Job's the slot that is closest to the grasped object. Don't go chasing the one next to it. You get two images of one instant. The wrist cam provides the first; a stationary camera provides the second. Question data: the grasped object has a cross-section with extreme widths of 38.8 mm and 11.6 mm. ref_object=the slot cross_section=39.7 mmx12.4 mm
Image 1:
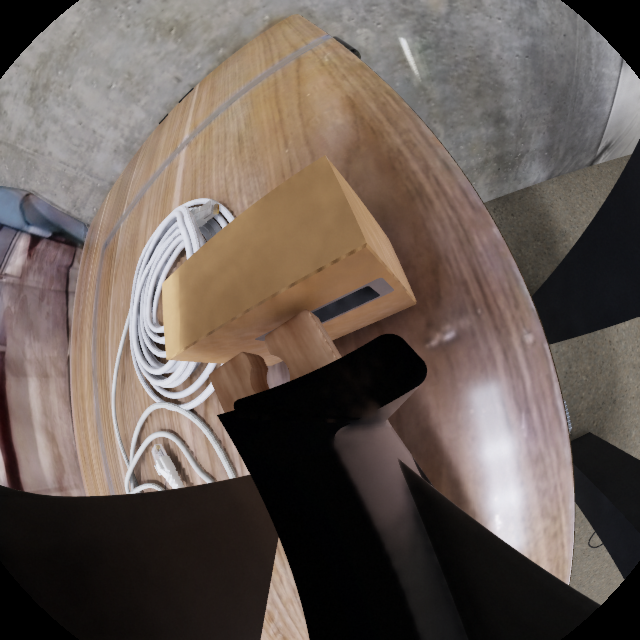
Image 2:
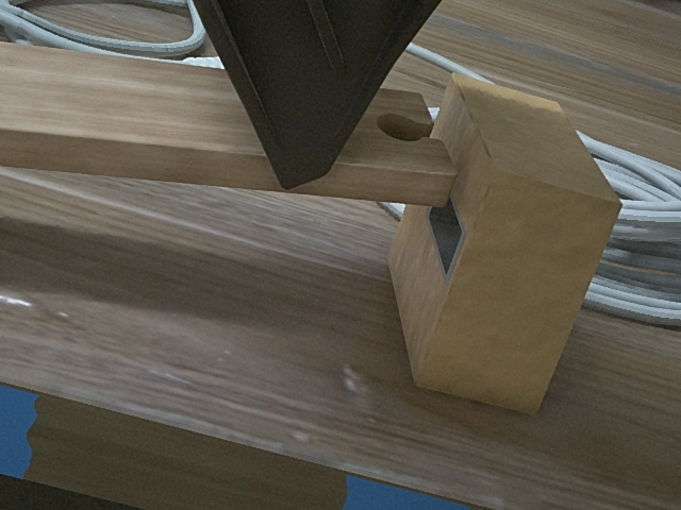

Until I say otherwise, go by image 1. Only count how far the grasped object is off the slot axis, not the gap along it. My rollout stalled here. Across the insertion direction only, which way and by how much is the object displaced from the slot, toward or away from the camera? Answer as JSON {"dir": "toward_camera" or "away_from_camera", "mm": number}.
{"dir": "toward_camera", "mm": 3.4}

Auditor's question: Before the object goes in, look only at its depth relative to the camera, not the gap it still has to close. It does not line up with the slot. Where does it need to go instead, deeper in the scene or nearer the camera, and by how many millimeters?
Deeper in the scene, 3.4 mm

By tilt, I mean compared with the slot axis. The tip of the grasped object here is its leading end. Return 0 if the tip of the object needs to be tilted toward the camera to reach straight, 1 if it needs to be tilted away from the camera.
0

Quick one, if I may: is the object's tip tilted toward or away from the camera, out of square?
Away

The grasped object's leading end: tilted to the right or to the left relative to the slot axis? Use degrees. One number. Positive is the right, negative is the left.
-13

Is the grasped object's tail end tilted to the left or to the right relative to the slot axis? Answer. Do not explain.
Right

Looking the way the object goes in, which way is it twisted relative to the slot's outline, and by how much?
Clockwise, 14°

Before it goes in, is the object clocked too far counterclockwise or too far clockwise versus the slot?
clockwise
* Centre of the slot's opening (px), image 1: (321, 315)
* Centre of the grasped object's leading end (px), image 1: (261, 345)
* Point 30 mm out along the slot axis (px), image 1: (347, 403)
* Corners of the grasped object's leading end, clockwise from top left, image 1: (206, 374), (306, 306), (317, 315), (226, 375)
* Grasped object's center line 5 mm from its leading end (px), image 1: (268, 359)
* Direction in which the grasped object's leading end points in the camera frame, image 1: [-0.48, -0.81, 0.32]
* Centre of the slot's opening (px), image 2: (444, 224)
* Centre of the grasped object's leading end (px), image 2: (433, 148)
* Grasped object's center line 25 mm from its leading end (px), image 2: (346, 139)
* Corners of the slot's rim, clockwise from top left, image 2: (442, 176), (462, 232), (446, 275), (428, 216)
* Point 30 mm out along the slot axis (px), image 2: (336, 195)
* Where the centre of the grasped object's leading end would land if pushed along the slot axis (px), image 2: (453, 154)
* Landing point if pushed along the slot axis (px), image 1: (257, 328)

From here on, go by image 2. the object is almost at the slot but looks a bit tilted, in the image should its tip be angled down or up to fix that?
its tip should be angled down.

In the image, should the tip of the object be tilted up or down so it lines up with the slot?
down
